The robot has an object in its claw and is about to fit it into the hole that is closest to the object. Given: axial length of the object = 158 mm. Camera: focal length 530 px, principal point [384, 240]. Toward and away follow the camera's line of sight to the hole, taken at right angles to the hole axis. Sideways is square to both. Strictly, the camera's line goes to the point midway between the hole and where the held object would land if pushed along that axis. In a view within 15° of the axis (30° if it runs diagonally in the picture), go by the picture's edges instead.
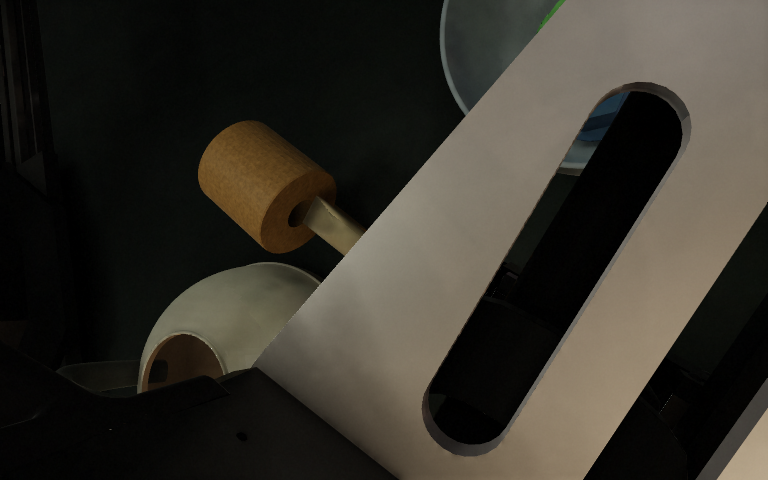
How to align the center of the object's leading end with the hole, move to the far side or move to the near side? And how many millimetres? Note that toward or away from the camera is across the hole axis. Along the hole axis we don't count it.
Near side, 2.4 mm
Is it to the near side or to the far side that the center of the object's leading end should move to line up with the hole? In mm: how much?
Near side, 2.4 mm
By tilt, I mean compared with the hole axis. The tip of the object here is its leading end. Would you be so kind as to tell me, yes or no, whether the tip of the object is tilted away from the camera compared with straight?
Yes
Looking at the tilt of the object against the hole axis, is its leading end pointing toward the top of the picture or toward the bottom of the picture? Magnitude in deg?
Down, 1 degree
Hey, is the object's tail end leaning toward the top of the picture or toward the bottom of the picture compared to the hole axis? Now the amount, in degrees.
Up, 1 degree
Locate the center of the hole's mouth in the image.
[300, 213]
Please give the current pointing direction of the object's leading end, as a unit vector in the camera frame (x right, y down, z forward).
[-0.62, -0.46, 0.63]
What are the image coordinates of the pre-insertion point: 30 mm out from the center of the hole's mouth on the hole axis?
[348, 254]
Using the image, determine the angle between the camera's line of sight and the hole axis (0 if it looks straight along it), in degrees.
56 degrees
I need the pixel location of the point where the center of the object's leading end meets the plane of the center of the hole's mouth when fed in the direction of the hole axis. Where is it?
[309, 207]
